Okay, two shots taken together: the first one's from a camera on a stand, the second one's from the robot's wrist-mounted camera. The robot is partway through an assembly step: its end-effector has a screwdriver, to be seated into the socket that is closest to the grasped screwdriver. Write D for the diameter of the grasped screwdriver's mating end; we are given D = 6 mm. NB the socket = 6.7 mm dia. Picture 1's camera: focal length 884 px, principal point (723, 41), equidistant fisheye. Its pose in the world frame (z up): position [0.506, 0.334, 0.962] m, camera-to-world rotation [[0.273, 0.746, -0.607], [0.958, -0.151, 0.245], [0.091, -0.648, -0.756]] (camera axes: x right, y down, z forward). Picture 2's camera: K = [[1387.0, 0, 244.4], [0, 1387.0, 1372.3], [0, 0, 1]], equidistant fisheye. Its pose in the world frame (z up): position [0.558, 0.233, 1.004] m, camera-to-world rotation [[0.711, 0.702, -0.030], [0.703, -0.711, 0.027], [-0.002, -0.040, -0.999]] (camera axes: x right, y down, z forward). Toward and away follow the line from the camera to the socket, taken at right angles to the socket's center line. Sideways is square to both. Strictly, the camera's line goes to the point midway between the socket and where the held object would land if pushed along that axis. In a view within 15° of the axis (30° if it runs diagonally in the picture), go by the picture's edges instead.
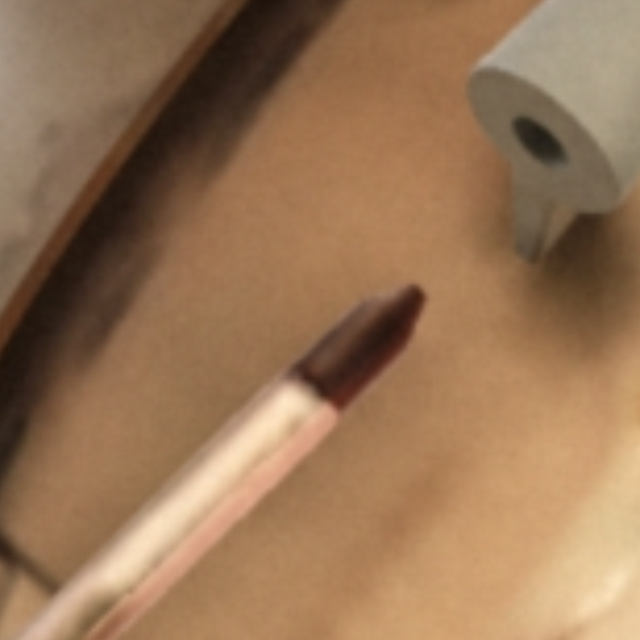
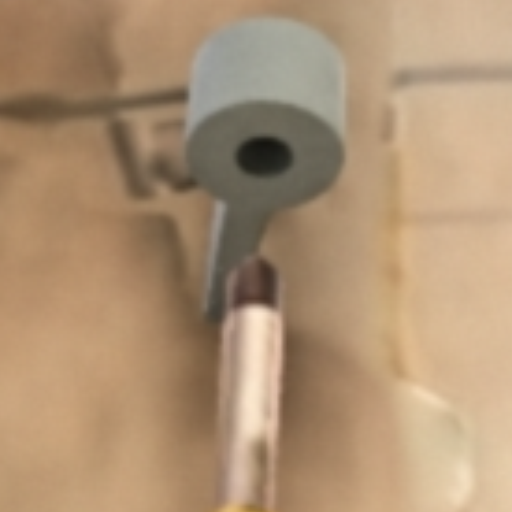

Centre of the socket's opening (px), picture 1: (540, 143)
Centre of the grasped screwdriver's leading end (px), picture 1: (418, 291)
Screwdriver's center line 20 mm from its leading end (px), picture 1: (256, 448)
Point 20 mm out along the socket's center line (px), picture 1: (395, 304)
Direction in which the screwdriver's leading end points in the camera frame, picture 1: [0.49, -0.49, 0.72]
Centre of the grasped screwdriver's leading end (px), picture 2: (256, 261)
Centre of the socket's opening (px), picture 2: (264, 157)
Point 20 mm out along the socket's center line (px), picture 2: (259, 260)
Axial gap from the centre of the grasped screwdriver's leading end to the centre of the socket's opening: 17.4 mm
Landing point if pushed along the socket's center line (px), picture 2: (260, 172)
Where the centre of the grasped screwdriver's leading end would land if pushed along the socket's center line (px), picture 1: (539, 156)
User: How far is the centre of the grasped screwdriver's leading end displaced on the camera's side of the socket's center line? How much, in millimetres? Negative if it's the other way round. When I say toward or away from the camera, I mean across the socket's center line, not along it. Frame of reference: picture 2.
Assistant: -2.5
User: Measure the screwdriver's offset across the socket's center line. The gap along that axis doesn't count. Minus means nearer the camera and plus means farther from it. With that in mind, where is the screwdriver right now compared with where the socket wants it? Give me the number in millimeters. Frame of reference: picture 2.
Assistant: +2.5 mm
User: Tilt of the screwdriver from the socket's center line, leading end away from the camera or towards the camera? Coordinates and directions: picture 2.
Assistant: Away
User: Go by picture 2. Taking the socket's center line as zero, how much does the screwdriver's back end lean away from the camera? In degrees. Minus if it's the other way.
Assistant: -10
